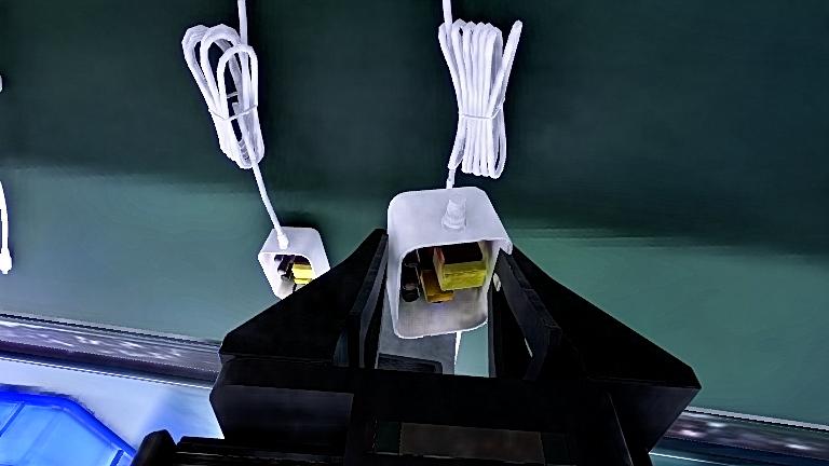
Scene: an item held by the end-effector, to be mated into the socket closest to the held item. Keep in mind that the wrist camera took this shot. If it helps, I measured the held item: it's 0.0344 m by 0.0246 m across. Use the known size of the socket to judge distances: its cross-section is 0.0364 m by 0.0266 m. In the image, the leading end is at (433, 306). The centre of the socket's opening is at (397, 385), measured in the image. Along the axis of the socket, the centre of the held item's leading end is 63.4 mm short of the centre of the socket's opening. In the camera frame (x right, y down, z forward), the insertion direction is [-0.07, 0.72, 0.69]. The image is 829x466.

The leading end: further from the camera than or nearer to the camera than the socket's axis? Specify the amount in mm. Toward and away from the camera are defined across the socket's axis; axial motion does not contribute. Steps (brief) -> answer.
Leading end at (433, 306), socket at (397, 385)
Gap along the axis ≈ 63.4 mm
Pushed straight in, it lands at (419, 388)
Its miss has a component of 0.4 px nearer to the camera
Scale that way ≈ 1.99 px/mm
Offset = 0.4 / 1.99 = 0.2 mm
So: Nearer, 0.2 mm
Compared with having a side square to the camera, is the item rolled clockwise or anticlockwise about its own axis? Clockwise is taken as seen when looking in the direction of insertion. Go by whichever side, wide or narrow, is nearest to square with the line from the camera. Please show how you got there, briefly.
Across its leading end, its midline runs from (395, 311) to (470, 302)
Square to the camera, that would run from (395, 300) to (471, 313)
So it's rolled about 21° anticlockwise
So: Anticlockwise
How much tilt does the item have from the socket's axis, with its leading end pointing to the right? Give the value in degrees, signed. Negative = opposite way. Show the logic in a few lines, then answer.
Leading end at (433, 306)
50 mm back along its center line: (449, 208)
If it were straight, that would be at (450, 204)
The difference has a component of 0.7 px to the left
At about 3.4 px/mm, that's 0.7 / 3.4 = 0.2 mm
Its rear end leans asin(0.2 / 50) = 0° that way
So: 0
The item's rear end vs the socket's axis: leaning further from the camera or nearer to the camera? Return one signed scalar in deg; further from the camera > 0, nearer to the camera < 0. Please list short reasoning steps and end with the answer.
If it were straight, the item would be seen about 37° from end-on
It's seen about 36° from end-on
Its rear end leans 37 - 36 = 1° nearer to the camera, so its leading end points further from the camera
So: -1
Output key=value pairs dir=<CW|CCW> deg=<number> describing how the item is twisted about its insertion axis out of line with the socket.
dir=CCW deg=18
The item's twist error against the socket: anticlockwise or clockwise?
The twist error is anticlockwise.
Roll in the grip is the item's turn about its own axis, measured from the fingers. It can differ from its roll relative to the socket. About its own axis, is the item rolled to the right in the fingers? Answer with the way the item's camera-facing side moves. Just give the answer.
Yes
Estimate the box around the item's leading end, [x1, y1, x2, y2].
[390, 277, 479, 340]
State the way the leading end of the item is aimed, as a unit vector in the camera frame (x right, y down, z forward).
[-0.07, 0.70, 0.71]
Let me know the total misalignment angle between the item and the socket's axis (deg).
2°
